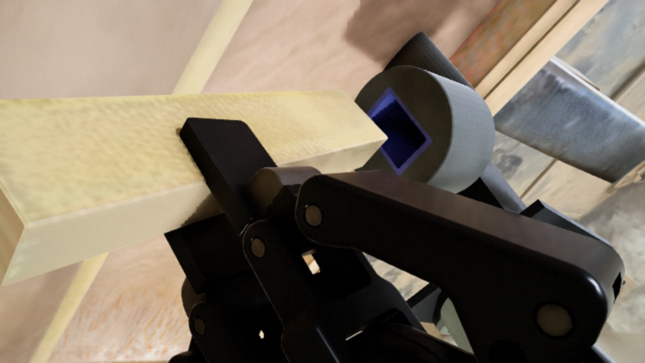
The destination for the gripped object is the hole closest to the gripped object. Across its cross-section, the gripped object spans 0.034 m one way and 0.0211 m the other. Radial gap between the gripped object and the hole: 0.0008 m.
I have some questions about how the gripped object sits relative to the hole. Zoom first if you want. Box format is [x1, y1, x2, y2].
[170, 40, 450, 320]
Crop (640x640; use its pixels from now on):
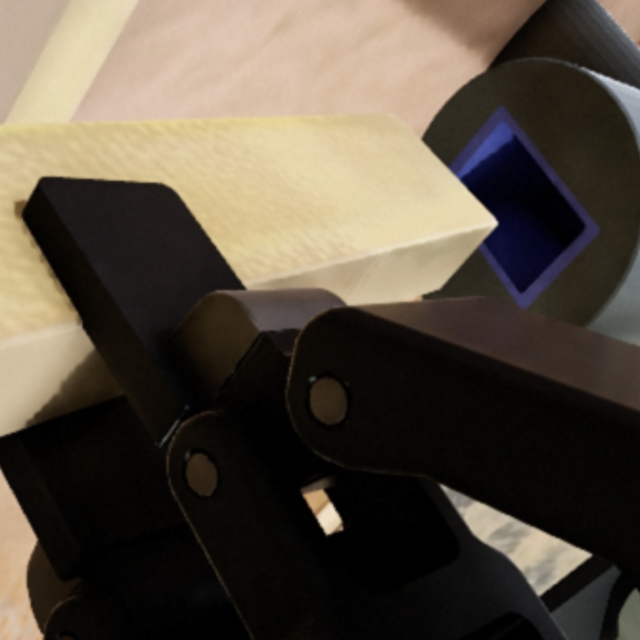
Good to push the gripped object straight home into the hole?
No. Swing the gripped object's back end 9 deg toward the top of the picture and 14 deg away from the viewer, pivoting on its leading end. Shift the gripped object 2.8 mm toward the top of the picture and 3.9 mm toward the viewer. Then guide it straight in.
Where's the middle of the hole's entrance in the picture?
(512, 206)
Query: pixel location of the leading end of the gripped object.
(416, 201)
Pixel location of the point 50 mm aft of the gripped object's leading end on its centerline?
(284, 224)
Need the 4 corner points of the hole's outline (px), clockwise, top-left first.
(503, 119), (587, 226), (521, 295), (445, 188)
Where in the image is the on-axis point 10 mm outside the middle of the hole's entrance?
(486, 201)
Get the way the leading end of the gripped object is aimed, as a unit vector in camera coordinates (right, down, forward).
[0.53, -0.18, 0.83]
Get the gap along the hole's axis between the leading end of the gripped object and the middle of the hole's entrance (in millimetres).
29.2 mm
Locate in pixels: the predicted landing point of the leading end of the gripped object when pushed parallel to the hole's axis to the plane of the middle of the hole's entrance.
(496, 215)
